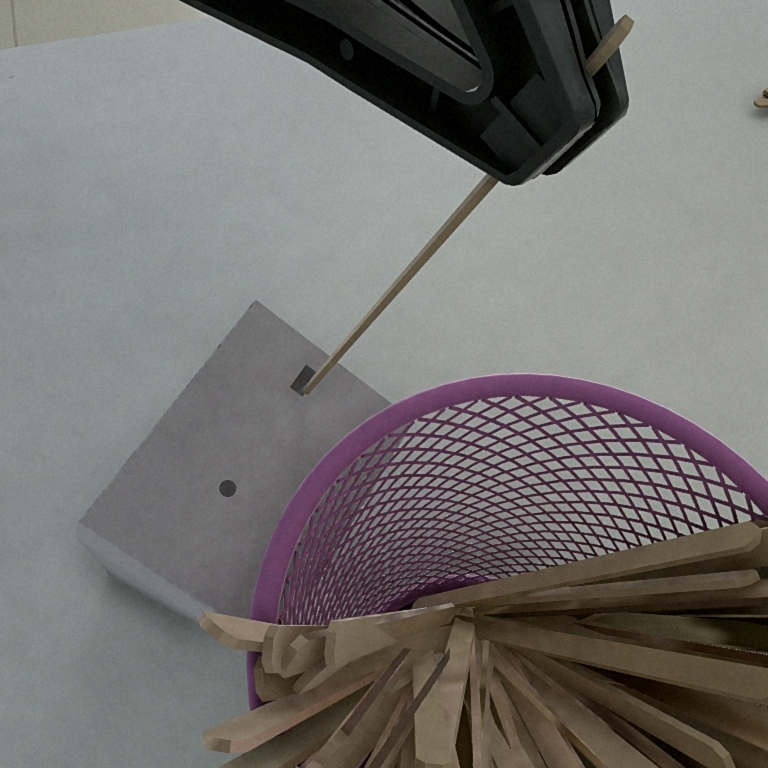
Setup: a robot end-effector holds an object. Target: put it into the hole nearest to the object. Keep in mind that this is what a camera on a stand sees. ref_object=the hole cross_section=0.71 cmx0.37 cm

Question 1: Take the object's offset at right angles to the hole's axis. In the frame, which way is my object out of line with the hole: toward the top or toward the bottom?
bottom

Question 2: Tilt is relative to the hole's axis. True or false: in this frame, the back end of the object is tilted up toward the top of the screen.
True

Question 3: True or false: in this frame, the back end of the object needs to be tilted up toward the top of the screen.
False

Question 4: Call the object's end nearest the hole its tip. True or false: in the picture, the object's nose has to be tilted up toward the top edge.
True

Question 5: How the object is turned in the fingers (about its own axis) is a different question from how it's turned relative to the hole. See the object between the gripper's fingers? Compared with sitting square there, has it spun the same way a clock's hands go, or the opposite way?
It has spun the opposite way to a clock's hands, by 23°.
